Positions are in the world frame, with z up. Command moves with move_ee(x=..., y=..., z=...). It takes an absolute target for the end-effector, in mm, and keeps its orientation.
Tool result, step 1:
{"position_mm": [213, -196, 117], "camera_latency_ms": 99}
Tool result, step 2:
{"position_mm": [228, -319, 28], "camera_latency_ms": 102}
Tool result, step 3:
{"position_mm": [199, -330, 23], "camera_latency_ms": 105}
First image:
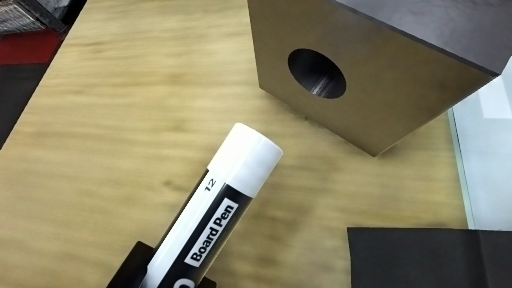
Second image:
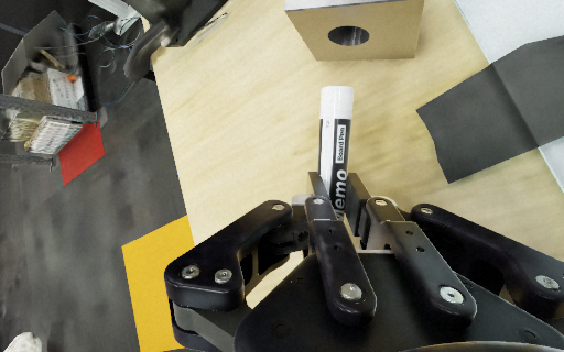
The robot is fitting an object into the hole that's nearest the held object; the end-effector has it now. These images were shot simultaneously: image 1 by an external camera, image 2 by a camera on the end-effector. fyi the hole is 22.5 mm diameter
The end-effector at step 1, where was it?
[213, -196, 117]

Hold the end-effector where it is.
move_ee(x=199, y=-330, z=23)
